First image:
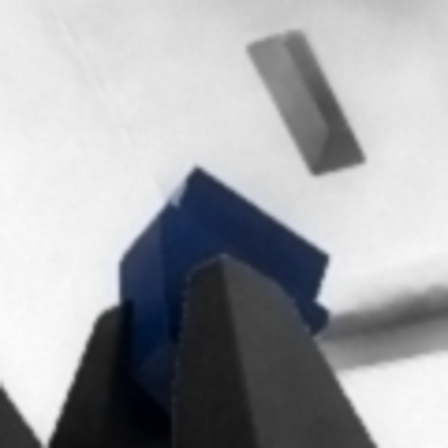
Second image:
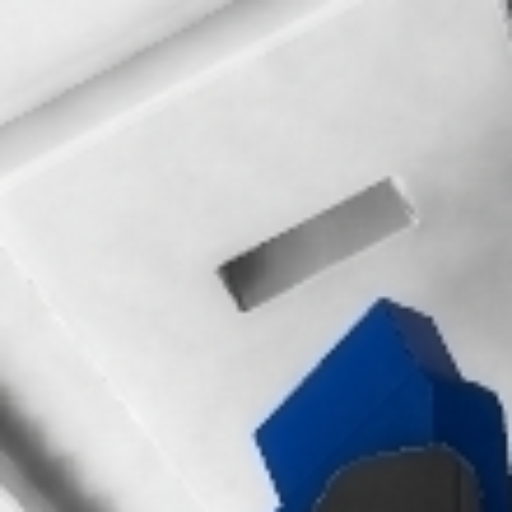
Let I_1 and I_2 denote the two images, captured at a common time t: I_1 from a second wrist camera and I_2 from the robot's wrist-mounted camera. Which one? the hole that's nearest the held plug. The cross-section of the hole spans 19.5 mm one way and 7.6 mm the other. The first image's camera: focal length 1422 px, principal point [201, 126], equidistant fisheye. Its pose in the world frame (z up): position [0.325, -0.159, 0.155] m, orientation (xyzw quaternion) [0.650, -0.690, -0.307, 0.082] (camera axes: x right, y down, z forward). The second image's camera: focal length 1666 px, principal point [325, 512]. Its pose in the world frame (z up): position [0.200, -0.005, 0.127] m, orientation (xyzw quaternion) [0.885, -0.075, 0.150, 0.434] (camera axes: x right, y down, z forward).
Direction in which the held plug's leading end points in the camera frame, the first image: [0.26, -0.54, 0.80]

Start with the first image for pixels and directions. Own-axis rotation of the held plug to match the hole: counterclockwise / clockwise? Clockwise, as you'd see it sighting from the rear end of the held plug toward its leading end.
Clockwise
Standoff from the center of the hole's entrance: 19.1 mm
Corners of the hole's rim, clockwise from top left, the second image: [215, 268], [398, 173], [419, 224], [243, 314]
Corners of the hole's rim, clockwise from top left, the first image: [243, 45], [300, 27], [367, 162], [311, 176]
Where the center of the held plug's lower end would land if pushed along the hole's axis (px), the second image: [273, 236]
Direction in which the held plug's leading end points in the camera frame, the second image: [-0.32, -0.76, 0.56]

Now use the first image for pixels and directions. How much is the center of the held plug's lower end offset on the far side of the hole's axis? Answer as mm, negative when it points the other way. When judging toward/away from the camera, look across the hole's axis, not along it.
5.3
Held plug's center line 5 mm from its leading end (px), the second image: [359, 417]
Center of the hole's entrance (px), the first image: [306, 104]
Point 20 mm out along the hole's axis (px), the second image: [392, 390]
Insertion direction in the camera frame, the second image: [-0.33, -0.75, 0.58]
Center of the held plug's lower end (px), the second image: [340, 376]
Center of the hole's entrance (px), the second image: [319, 245]
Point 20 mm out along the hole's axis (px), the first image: [264, 200]
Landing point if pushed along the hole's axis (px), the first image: [289, 136]
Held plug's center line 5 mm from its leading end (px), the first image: [237, 255]
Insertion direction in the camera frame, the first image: [0.29, -0.53, 0.80]

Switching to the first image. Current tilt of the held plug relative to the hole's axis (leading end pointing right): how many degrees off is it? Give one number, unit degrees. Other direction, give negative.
-1.4
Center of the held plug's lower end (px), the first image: [248, 228]

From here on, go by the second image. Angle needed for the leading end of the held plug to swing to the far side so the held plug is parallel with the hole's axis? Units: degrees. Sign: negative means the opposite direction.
1.0
